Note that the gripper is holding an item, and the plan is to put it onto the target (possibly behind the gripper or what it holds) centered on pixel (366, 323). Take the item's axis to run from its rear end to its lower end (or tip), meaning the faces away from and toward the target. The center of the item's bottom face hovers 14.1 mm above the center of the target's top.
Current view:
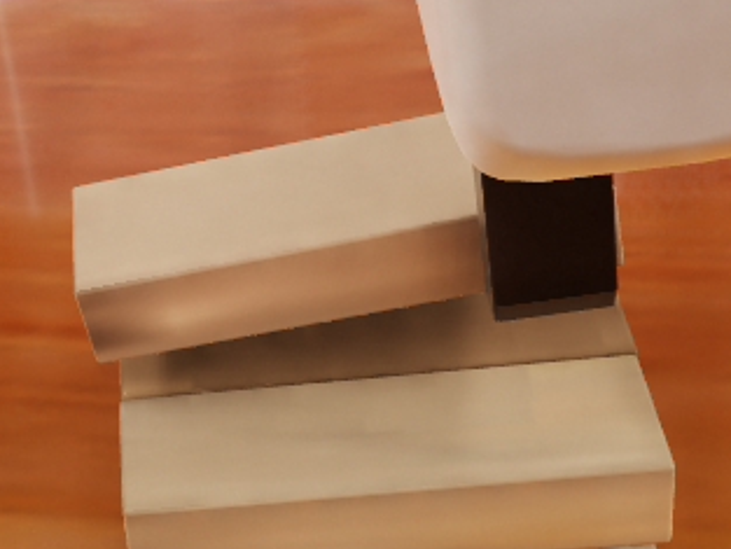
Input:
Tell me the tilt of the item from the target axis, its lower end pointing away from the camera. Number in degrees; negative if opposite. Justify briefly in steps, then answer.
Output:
If it were straight, the item would be seen about 53° from end-on
It's seen about 49° from end-on
Its rear end leans 53 - 49 = 4° toward the camera, so its lower end points away from the camera
Answer: 4

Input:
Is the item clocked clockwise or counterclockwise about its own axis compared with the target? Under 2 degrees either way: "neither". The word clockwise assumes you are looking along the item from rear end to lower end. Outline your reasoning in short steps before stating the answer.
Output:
Across its lower end, its midline runs from (95, 310) to (607, 212)
Matched to the target, that would run from (95, 311) to (606, 211)
So it's rolled about 0°
Answer: neither

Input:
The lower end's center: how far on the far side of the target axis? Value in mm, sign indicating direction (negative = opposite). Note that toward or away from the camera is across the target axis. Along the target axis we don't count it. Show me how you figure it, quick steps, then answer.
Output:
Lower end at (345, 262), target at (366, 323)
Gap along the axis ≈ 14.1 mm
Pushed straight on, it lands at (350, 337)
Its miss has a component of 13.8 px toward the camera
Scale that way ≈ 4.23 px/mm
Offset = 13.8 / 4.23 = 3.3 mm
Answer: -3.3

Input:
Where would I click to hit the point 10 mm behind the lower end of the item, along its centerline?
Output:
(334, 211)

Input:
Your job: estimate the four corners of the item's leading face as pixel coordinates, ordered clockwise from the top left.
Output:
(93, 258), (589, 160), (625, 267), (97, 366)

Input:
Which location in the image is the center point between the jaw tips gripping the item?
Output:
(526, 202)

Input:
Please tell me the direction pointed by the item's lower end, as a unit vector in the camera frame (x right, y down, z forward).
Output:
[0.27, 0.76, 0.59]

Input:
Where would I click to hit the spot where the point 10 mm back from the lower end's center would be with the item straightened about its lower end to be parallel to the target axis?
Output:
(342, 207)
